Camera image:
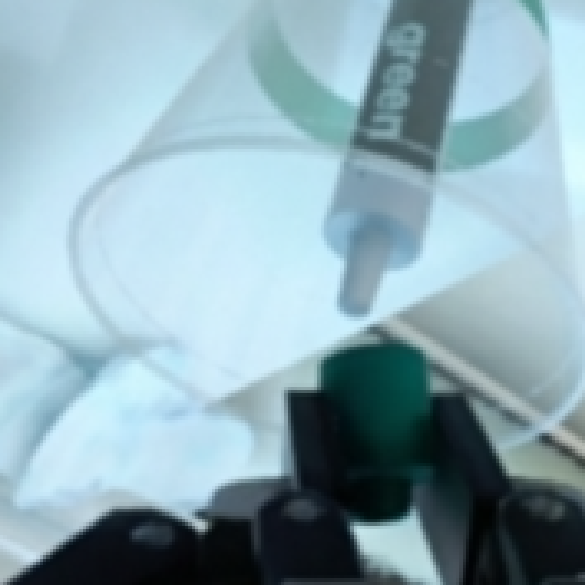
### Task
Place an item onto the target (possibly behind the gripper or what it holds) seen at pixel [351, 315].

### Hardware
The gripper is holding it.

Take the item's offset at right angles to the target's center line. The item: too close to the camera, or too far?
Too far

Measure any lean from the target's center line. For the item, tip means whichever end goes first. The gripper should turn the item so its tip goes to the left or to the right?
So the tip goes to the right.

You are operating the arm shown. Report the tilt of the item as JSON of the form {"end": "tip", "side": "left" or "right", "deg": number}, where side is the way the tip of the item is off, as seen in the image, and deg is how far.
{"end": "tip", "side": "left", "deg": 16}

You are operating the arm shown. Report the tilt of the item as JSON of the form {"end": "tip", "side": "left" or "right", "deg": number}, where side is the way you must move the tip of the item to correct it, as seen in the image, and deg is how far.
{"end": "tip", "side": "right", "deg": 16}

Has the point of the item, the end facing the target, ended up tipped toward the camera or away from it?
Toward the camera

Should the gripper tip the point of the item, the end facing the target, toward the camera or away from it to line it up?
Away from it

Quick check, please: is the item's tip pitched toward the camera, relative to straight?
Yes

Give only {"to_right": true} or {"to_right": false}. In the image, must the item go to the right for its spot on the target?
{"to_right": false}

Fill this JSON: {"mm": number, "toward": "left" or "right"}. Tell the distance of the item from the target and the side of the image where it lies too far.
{"mm": 5.2, "toward": "right"}

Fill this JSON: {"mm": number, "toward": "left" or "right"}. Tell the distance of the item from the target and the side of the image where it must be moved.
{"mm": 5.2, "toward": "left"}
